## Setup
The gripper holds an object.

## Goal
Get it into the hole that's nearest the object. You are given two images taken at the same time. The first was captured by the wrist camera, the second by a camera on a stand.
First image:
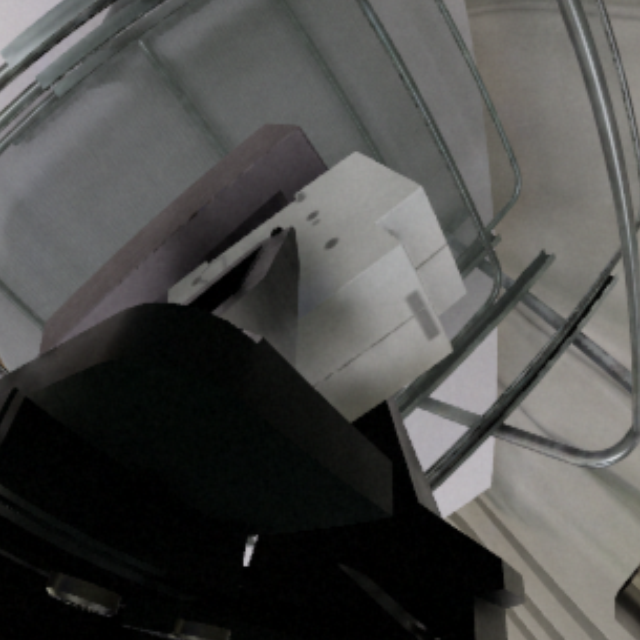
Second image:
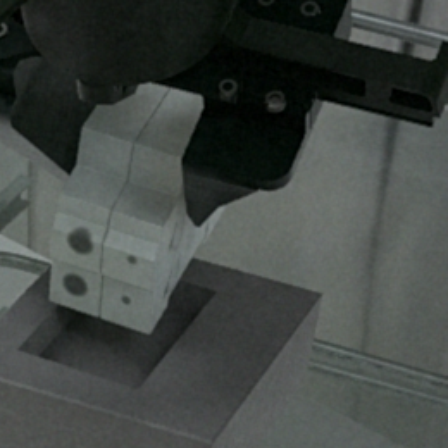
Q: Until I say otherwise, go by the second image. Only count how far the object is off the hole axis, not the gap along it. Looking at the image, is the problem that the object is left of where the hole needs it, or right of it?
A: It's right of it.
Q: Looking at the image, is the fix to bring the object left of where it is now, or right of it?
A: The fix is to bring it left.
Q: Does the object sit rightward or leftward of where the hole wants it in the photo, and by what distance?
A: Rightward, 2.4 mm
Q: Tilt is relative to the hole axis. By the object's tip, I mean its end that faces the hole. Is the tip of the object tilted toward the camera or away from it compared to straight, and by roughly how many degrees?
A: Away from the camera, 14°
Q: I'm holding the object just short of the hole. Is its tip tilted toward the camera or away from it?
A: Away from the camera.
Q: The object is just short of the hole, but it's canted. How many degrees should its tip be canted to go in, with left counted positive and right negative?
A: +4°
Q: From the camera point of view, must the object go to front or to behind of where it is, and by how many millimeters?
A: To front, 24.5 mm
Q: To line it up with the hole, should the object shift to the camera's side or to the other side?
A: the camera's side
